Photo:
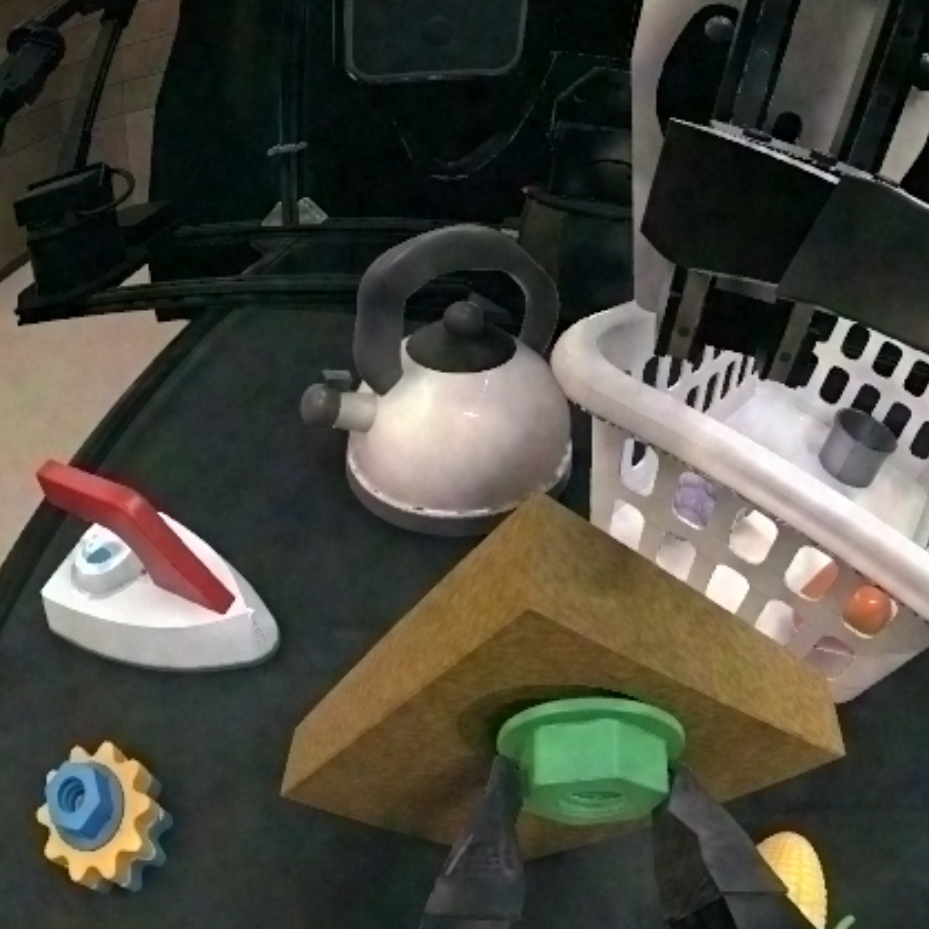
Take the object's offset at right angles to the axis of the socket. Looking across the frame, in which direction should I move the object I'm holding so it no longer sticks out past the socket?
To the left.

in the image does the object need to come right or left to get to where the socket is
left

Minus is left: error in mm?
5 mm
